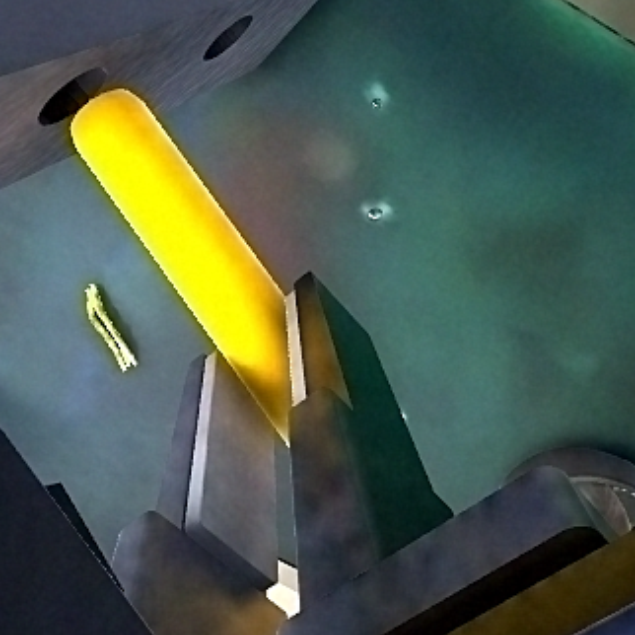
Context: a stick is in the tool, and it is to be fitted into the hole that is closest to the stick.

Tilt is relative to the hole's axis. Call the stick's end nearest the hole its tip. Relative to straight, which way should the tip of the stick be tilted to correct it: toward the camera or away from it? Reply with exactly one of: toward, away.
toward
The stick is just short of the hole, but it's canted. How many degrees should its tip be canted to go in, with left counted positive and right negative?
+4°
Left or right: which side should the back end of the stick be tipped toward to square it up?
Right
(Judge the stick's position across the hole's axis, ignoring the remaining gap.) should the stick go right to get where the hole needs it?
no
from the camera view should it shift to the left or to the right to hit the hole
to the left
